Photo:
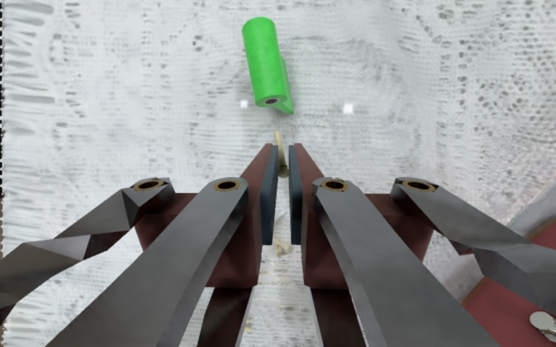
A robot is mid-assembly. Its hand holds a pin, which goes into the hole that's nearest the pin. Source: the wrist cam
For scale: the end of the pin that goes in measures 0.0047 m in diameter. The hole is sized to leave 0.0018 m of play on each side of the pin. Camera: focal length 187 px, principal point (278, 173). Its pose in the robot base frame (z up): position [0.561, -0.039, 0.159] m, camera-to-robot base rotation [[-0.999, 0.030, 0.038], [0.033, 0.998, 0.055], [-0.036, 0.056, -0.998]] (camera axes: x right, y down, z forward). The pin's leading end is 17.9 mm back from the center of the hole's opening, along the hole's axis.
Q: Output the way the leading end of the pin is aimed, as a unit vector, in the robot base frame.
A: [0.13, -0.96, -0.23]

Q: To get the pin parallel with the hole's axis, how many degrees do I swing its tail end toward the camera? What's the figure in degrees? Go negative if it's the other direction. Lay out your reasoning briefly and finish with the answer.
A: If it were straight, the pin would be seen about 80° from end-on
It's seen about 67° from end-on
Its tail end leans 80 - 67 = 13° toward the camera, so its leading end points away from the camera
=> -13

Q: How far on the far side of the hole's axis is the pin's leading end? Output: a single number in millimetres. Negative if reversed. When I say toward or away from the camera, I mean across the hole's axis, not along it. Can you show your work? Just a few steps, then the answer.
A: Leading end at (276, 131), hole at (271, 101)
Gap along the axis ≈ 17.9 mm
Pushed straight in, it lands at (271, 102)
Its miss has a component of 1.0 px away from the camera
Scale that way ≈ 0.54 px/mm
Offset = 1.0 / 0.54 = 1.9 mm
=> 1.9

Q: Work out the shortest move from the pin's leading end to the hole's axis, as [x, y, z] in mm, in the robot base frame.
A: [-0.1, 0.0, 1.8]
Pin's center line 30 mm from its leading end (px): (284, 177)
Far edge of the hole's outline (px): (271, 103)
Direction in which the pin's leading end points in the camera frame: [-0.16, -0.97, 0.18]
